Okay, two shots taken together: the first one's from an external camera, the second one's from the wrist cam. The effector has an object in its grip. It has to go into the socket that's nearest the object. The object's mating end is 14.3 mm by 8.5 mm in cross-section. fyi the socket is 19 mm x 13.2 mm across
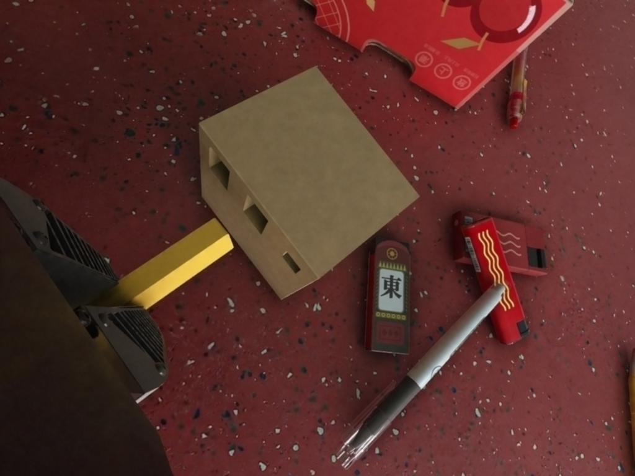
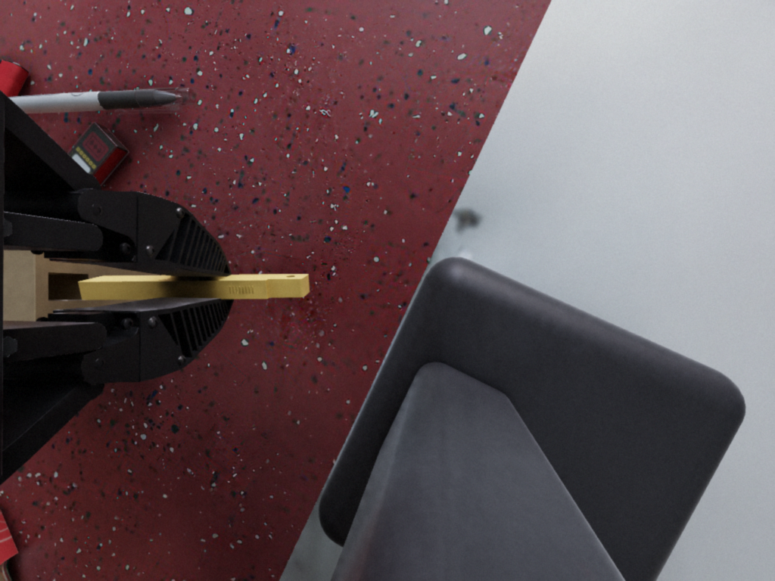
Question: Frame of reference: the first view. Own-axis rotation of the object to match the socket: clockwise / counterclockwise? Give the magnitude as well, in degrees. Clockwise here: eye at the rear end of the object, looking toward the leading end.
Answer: clockwise, 13 degrees
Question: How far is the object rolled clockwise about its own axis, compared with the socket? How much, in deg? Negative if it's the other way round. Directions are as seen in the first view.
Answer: -13
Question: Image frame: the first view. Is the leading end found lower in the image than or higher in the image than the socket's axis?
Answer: higher
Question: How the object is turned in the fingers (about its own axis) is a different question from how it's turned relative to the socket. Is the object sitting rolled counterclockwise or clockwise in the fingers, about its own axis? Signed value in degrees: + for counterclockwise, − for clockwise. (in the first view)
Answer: 13
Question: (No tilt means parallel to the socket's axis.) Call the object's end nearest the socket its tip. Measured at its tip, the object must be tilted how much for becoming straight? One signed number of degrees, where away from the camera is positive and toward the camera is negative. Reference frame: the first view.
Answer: +5°
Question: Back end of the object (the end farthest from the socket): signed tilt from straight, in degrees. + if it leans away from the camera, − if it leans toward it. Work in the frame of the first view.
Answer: 5°
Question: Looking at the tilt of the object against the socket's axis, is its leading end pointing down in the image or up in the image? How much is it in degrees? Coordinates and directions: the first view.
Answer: up, 1 degree
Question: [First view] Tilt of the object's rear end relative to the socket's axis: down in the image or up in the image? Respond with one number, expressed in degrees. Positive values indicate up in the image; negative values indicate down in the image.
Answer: -1
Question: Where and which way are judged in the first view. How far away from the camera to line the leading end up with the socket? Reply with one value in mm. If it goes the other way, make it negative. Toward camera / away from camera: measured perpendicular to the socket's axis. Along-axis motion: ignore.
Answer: 2
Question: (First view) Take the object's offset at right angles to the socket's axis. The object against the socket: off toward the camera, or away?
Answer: toward the camera
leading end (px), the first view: (224,233)
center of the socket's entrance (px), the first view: (254,215)
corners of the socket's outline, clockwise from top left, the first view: (247,194), (268,221), (261,234), (242,210)
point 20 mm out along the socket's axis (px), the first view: (213,242)
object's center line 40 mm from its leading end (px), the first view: (129,297)
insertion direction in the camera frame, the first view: [0.73, -0.55, 0.39]
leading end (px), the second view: (92,287)
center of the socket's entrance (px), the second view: (69,286)
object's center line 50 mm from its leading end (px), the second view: (194,286)
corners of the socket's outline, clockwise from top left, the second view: (48,272), (88,274), (88,300), (48,301)
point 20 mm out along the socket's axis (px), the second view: (105,286)
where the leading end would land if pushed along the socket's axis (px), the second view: (65,287)
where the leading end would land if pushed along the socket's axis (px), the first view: (254,213)
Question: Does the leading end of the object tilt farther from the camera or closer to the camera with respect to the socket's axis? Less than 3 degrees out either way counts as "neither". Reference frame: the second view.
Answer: closer
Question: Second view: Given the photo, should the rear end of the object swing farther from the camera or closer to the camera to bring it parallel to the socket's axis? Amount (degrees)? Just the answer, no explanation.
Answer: closer, 5 degrees
